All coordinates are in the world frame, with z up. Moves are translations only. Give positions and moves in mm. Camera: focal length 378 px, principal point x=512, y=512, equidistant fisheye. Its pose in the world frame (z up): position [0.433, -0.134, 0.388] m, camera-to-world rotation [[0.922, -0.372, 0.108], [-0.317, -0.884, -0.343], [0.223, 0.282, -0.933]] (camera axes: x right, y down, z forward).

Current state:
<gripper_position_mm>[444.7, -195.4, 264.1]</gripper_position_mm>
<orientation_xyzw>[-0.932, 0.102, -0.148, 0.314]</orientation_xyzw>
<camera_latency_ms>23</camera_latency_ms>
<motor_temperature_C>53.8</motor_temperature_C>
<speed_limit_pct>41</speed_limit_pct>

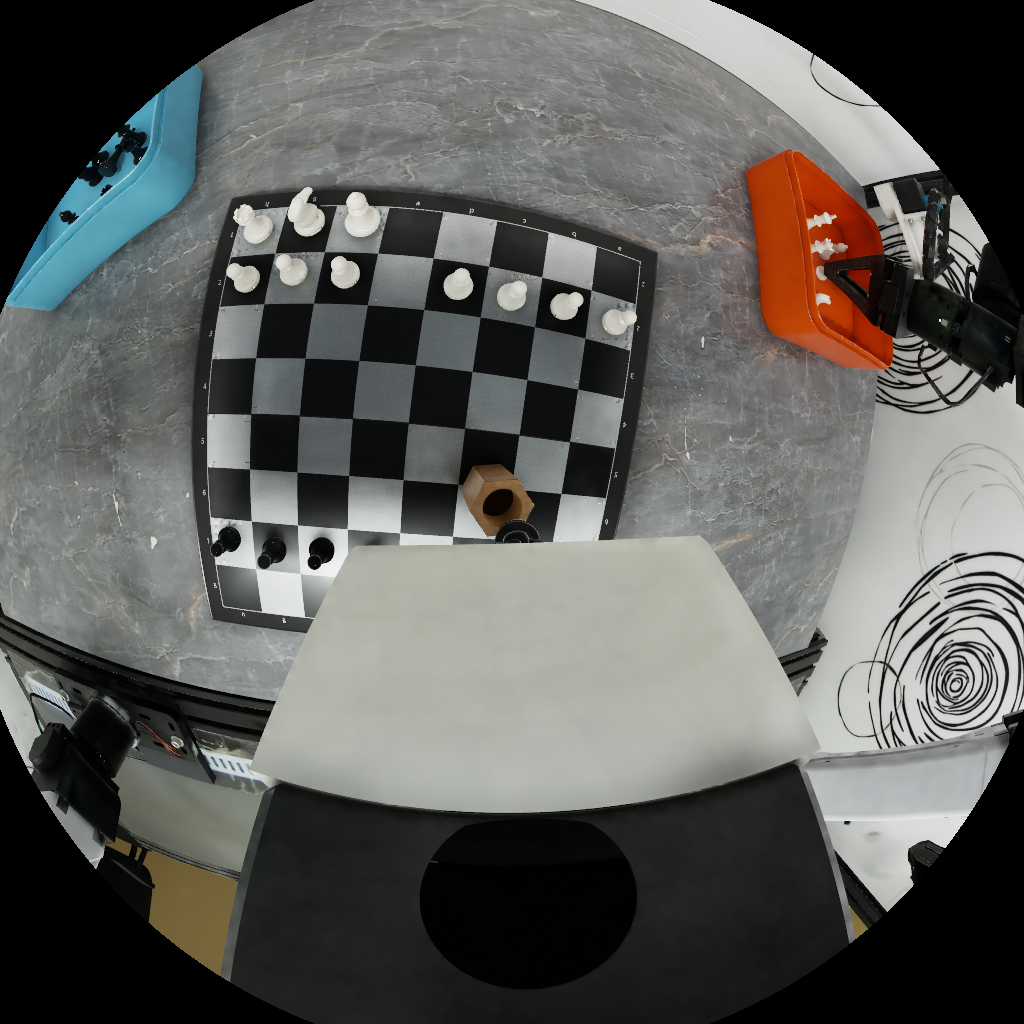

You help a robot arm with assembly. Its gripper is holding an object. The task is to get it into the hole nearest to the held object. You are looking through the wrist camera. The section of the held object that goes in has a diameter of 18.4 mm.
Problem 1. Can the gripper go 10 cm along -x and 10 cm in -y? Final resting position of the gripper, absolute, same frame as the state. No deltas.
[344.7, -295.4, 264.1]
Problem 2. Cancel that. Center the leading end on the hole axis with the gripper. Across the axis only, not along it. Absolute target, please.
[445.7, -189.9, 264.1]
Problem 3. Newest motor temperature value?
53.8 C
